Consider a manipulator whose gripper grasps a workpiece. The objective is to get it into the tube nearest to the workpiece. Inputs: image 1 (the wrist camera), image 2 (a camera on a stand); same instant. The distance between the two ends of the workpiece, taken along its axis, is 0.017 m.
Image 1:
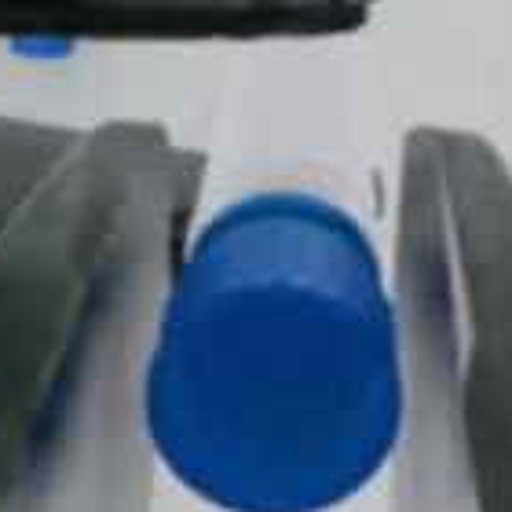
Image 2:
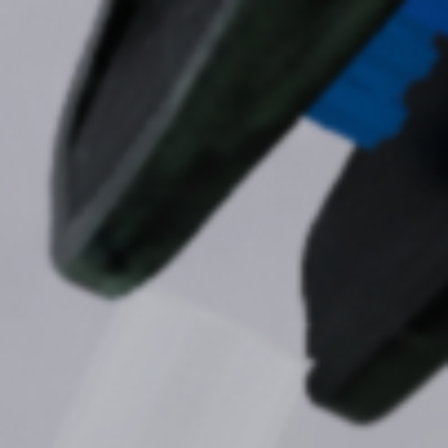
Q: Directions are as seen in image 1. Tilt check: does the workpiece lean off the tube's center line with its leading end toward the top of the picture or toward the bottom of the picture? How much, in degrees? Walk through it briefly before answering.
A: Leading end at (284, 273)
10 mm back along its center line: (277, 347)
If it were straight, that would be at (280, 323)
The difference has a component of 24.2 px toward the bottom of the picture
At about 18.44 px/mm, that's 24.2 / 18.44 = 1.3 mm
Its rear end leans asin(1.3 / 10) = 7° that way, so its leading end points toward the top of the picture
Answer: up, 7 deg
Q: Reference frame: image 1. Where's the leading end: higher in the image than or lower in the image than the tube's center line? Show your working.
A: Leading end at (284, 273), tube at (283, 256)
Gap along the axis ≈ 13.4 mm
Pushed straight in, it lands at (288, 216)
Its miss has a component of 40.1 px toward the top of the picture
Scale that way ≈ 15.73 px/mm
Offset = 40.1 / 15.73 = 2.5 mm
Answer: higher
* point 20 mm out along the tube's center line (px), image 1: (275, 351)
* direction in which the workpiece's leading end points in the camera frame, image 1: [0.03, -0.27, 0.96]
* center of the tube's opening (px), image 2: (222, 319)
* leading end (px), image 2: (304, 113)
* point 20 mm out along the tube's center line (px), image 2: (364, 16)
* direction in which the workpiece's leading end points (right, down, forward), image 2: [-0.47, 0.88, 0.01]
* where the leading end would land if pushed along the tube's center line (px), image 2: (210, 314)
